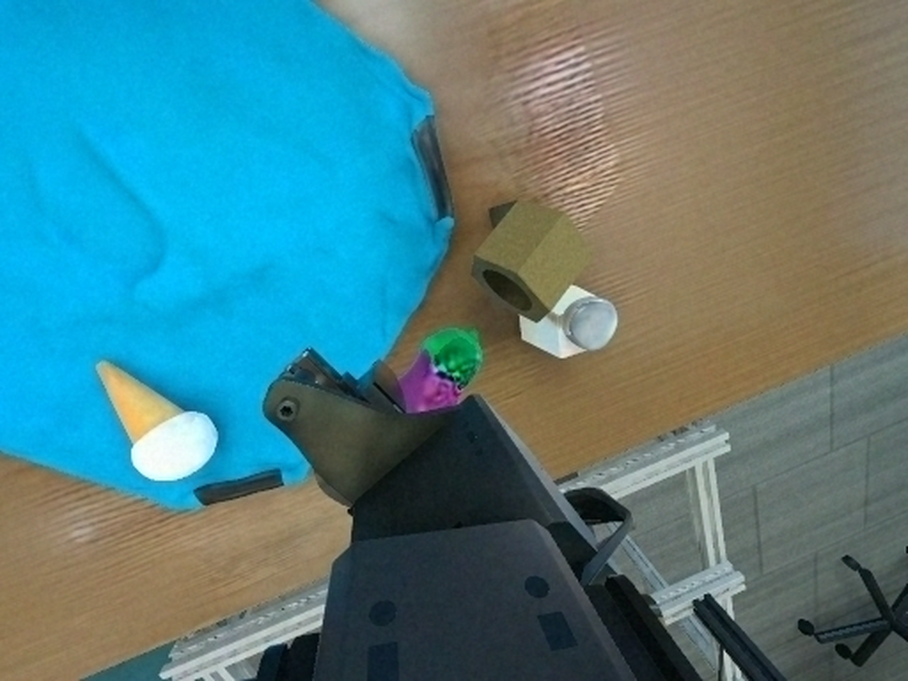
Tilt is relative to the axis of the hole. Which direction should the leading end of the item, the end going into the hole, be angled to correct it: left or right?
left
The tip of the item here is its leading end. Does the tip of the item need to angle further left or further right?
Further left
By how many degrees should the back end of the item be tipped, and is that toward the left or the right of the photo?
4°, toward the right.
